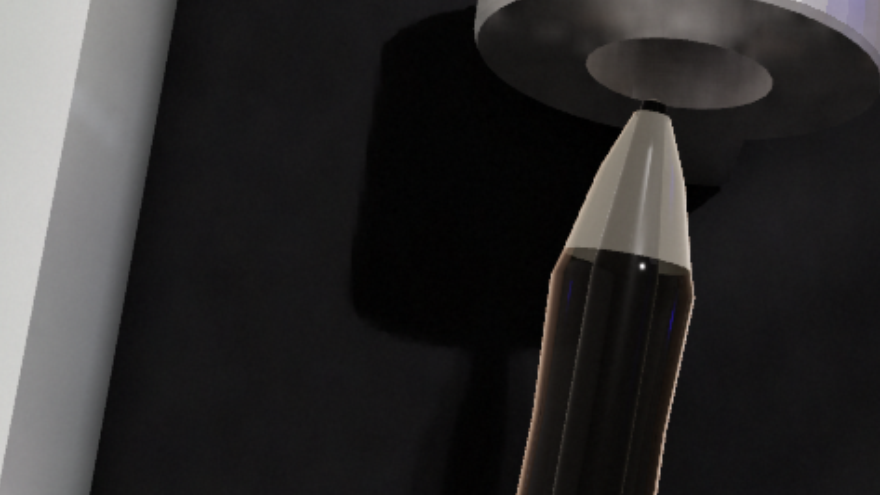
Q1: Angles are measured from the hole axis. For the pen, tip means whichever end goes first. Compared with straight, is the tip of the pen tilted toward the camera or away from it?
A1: The tip is tilted 2° toward the camera.
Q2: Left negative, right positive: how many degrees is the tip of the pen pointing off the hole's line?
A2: 3°
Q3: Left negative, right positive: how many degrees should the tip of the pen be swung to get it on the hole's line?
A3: -3°
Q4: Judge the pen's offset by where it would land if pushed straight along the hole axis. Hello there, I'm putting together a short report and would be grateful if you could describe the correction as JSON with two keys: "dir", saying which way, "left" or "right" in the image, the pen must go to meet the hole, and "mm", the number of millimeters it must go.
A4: {"dir": "right", "mm": 1.8}
